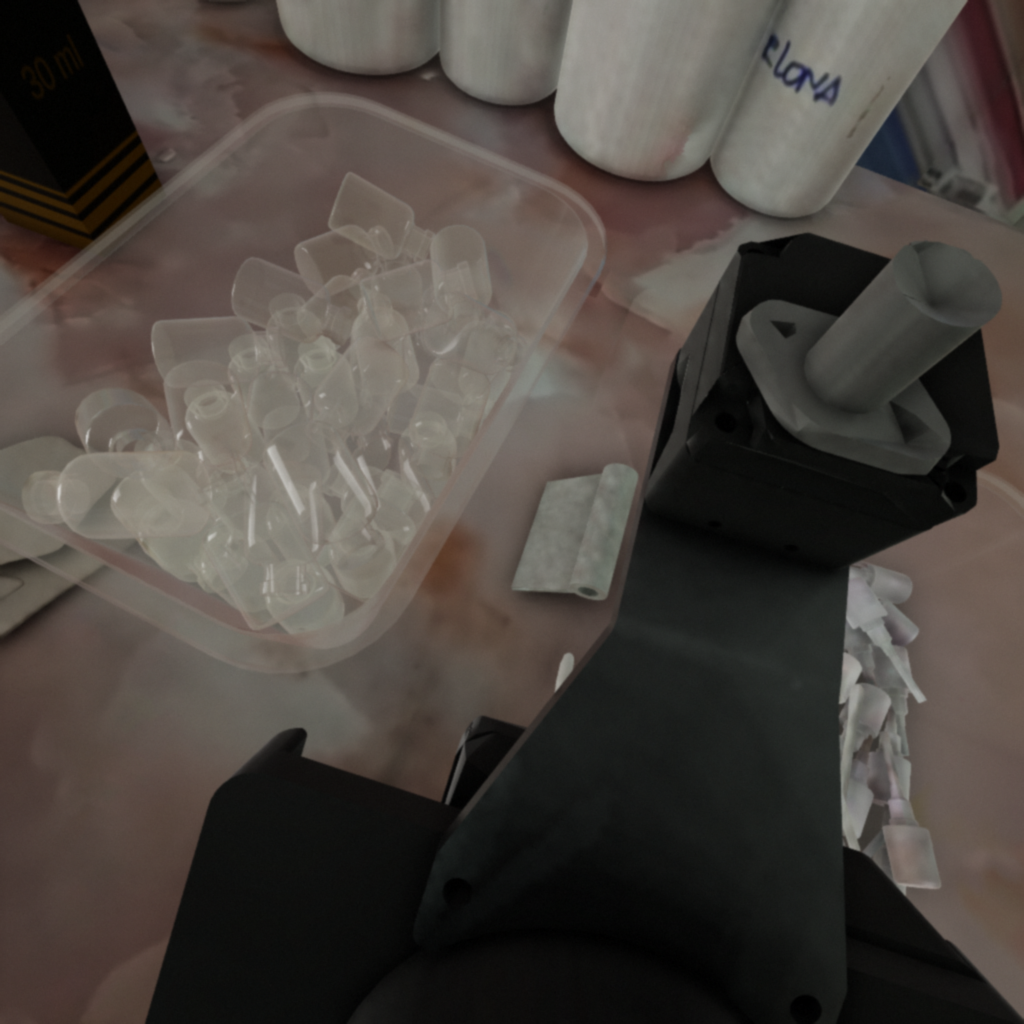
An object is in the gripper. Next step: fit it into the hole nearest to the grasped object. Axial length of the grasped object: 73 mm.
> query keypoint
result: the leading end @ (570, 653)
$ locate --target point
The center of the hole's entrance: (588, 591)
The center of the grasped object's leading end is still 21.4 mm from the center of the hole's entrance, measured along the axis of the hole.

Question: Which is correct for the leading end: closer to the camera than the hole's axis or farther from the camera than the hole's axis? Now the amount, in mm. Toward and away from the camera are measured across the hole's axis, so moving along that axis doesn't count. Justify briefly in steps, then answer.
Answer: Leading end at (570, 653), hole at (588, 591)
Gap along the axis ≈ 21.4 mm
Pushed straight in, it lands at (587, 591)
Its miss has a component of 0.1 px closer to the camera
Scale that way ≈ 1.08 px/mm
Offset = 0.1 / 1.08 = 0.1 mm
Final answer: closer, 0.1 mm
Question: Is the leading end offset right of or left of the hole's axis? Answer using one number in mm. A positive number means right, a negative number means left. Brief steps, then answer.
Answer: Leading end at (570, 653), hole at (588, 591)
Gap along the axis ≈ 21.4 mm
Pushed straight in, it lands at (587, 591)
Its miss has a component of 0.9 px left
Scale that way ≈ 3.08 px/mm
Offset = 0.9 / 3.08 = 0.3 mm
Final answer: -0.3
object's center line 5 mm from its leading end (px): (565, 669)
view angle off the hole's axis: 69 degrees
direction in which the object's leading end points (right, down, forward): [0.29, -0.91, 0.30]
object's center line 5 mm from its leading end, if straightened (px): (565, 668)
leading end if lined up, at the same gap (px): (570, 653)
